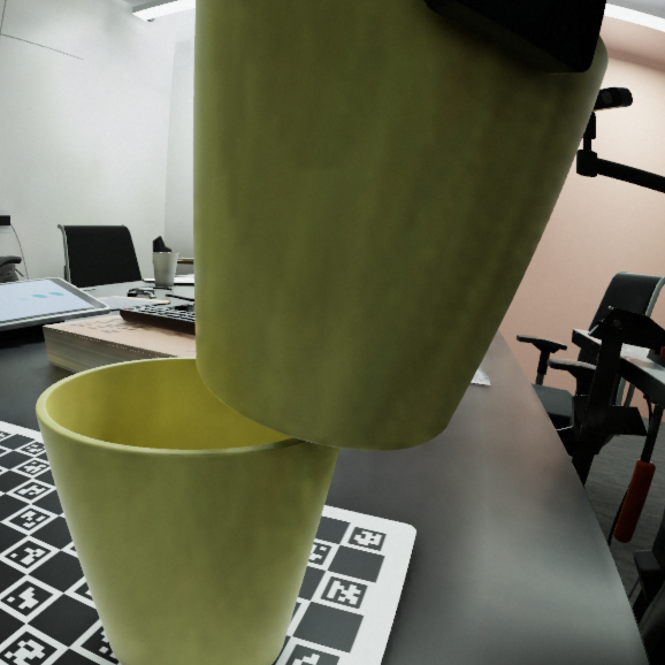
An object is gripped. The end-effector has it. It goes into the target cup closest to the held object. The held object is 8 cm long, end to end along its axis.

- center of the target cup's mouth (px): (192, 390)
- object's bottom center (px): (324, 381)
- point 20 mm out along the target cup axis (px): (193, 311)
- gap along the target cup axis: 7.0 mm
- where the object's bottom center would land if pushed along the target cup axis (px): (322, 410)
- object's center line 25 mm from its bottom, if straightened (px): (333, 269)
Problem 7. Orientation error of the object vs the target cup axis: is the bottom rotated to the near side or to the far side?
far side
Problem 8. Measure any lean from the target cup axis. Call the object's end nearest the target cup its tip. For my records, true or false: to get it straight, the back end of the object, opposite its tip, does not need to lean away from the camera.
False
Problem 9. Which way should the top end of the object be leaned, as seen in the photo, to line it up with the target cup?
Left
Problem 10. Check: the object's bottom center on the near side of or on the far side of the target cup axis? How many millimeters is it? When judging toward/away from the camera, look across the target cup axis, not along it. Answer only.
11.0 mm to the near side
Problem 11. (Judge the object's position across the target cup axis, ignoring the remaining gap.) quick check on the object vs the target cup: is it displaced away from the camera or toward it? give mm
toward the camera, 11.0 mm
